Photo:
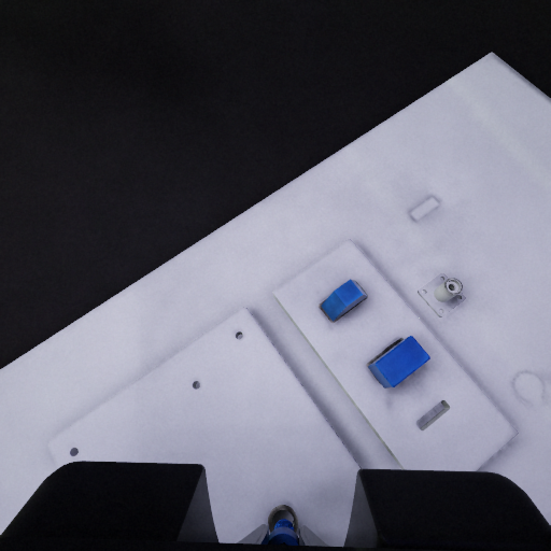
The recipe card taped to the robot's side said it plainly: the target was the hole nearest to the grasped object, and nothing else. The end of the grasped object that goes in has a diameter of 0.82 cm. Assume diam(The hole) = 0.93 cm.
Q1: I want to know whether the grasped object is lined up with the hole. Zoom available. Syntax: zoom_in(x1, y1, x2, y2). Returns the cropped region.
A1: zoom_in(210, 441, 320, 551)
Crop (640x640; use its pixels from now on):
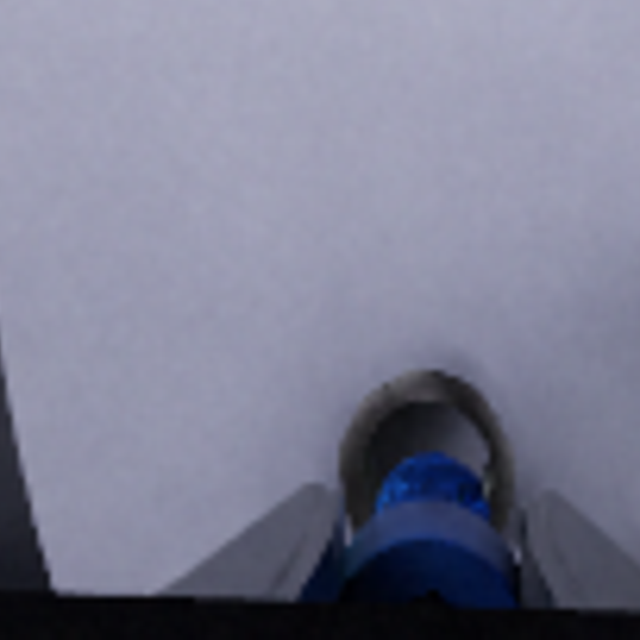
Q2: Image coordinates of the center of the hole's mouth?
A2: [426, 474]
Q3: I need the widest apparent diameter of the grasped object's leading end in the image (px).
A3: 137
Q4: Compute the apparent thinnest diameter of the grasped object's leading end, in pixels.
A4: 116
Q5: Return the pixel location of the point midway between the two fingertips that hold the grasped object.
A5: [420, 553]
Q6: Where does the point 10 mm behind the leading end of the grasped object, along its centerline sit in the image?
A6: [430, 563]
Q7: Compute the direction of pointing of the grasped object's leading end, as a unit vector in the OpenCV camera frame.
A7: [0.04, 0.33, 0.94]
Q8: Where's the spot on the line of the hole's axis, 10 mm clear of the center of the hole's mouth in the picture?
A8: [422, 518]
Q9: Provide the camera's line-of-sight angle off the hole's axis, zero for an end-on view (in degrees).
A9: 15
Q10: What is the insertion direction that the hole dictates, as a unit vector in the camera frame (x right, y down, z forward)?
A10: [0.05, 0.32, 0.95]
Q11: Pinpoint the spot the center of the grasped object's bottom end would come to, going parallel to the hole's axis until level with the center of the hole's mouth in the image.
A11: [433, 502]
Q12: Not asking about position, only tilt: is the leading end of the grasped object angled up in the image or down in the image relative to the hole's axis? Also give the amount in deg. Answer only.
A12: 1° down
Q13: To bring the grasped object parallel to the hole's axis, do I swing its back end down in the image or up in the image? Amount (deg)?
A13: 1° down
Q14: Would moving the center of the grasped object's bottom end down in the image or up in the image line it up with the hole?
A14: Up
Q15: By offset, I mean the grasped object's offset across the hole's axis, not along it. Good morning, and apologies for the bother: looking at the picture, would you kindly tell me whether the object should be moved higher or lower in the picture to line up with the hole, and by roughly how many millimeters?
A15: Higher, by 1.7 mm
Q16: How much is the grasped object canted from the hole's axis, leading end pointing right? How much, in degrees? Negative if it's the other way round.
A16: 0
